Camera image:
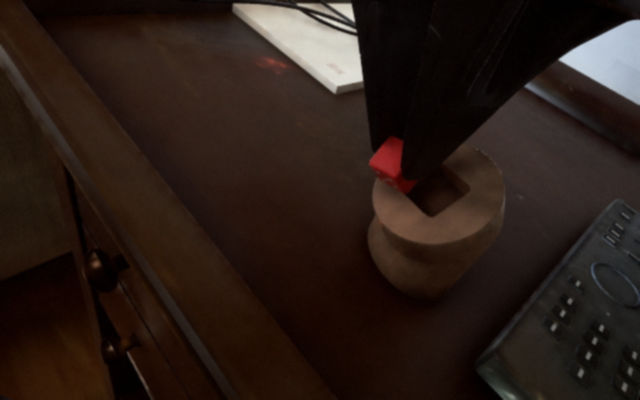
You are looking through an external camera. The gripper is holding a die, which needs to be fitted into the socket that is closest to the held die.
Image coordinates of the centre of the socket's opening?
(434, 188)

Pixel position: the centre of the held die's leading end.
(404, 174)

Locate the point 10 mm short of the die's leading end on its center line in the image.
(395, 161)

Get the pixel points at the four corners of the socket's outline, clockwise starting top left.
(398, 188), (438, 160), (473, 188), (430, 219)

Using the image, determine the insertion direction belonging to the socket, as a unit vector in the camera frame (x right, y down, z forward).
[0.33, 0.57, 0.75]

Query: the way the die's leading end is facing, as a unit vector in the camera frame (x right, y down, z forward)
[0.47, 0.44, 0.77]

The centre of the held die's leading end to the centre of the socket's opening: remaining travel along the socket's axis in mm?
1.7 mm

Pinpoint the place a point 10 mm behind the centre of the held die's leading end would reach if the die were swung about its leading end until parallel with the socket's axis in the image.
(399, 157)

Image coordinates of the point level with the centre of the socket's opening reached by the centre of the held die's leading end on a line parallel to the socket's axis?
(404, 177)

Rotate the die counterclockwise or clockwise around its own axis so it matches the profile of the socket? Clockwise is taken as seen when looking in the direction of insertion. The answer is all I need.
Clockwise

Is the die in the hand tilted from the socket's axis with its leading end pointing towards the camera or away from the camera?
Away

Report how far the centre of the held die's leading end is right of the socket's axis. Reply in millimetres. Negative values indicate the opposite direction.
-9.7

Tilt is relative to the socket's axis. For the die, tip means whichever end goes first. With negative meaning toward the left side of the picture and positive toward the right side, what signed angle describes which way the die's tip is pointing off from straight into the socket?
+9°

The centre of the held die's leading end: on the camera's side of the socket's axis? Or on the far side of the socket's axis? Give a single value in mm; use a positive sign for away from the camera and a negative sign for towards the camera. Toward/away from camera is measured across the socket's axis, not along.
8.4

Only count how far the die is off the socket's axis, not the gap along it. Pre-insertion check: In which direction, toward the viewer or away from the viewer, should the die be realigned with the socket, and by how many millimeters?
Toward the viewer, 8.4 mm

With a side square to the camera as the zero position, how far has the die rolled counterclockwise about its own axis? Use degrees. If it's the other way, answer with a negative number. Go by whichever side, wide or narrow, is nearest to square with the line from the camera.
25

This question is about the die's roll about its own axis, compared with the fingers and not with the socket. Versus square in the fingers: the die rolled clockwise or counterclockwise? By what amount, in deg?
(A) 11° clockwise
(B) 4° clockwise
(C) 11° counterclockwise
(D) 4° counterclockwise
C
